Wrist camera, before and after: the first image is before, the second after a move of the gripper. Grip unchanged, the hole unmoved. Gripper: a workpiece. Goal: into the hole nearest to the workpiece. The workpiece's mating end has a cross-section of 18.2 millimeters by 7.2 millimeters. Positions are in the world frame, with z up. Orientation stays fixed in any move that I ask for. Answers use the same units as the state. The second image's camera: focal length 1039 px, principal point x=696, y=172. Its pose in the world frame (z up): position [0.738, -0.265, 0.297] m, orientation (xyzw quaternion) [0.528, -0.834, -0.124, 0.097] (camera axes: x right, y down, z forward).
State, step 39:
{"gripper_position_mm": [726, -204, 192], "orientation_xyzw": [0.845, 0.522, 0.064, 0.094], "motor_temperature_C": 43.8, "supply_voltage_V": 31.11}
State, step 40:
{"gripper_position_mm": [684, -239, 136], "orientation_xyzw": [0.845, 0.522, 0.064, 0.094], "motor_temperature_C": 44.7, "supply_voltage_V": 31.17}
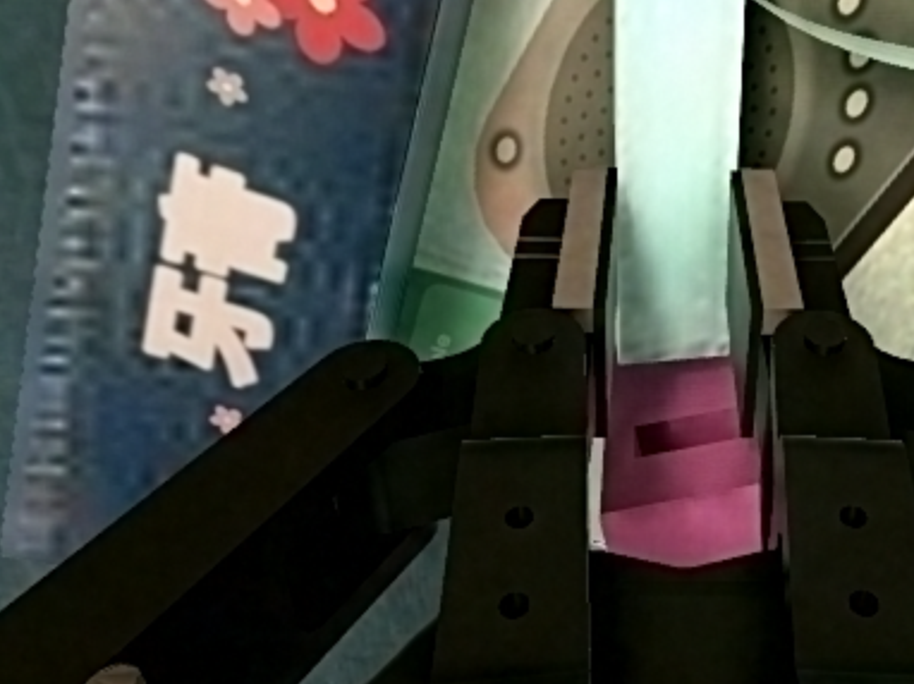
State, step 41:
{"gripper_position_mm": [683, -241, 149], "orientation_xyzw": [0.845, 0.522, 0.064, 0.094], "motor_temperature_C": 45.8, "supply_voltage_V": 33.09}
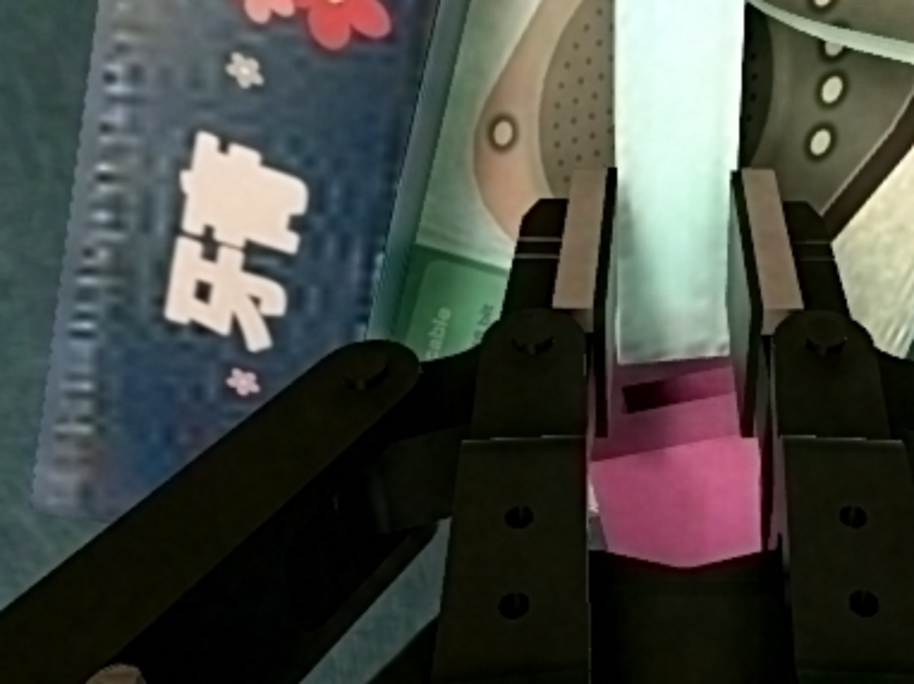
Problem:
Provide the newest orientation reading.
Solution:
[0.845, 0.522, 0.064, 0.094]
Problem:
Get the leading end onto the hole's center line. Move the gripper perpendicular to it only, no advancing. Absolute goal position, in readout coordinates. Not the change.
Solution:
[683, -241, 151]
